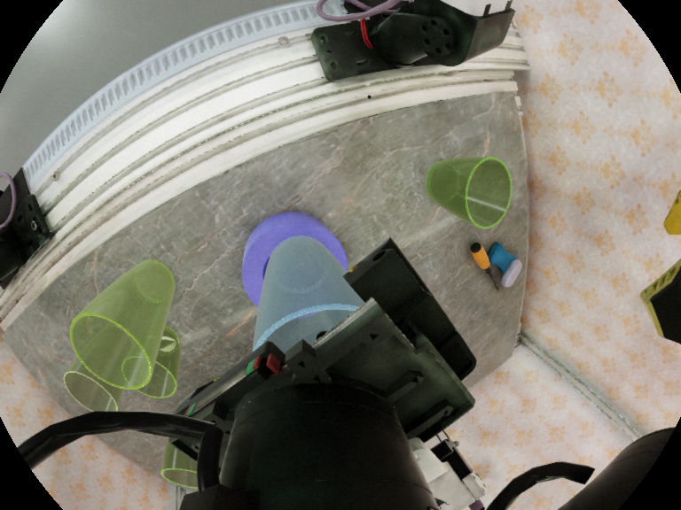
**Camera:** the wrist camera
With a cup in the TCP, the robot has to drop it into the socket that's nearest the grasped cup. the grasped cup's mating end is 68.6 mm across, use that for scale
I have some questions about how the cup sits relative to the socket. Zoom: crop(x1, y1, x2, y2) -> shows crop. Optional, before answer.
crop(210, 160, 420, 370)
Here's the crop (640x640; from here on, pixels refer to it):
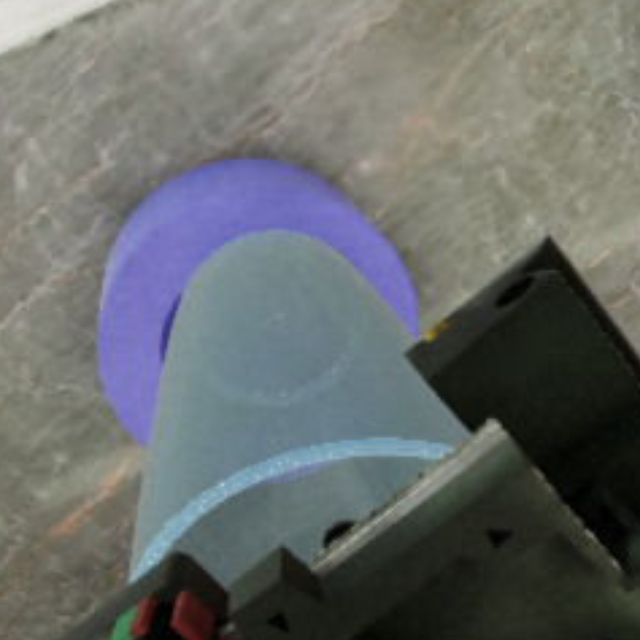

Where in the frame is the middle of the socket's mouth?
[262, 349]

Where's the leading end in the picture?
[273, 320]

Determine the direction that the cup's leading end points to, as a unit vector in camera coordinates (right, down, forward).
[-0.24, -0.37, 0.90]

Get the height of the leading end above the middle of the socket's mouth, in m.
0.004

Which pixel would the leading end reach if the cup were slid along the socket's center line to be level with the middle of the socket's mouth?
[272, 316]

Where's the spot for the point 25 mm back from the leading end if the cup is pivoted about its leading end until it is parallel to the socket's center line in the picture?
[286, 352]

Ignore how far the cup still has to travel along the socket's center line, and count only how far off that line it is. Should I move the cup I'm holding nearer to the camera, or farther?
I should move it farther.

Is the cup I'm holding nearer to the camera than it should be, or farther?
It's nearer than it should be.

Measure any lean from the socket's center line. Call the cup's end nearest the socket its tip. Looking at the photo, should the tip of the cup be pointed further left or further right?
It should be pointed further left.
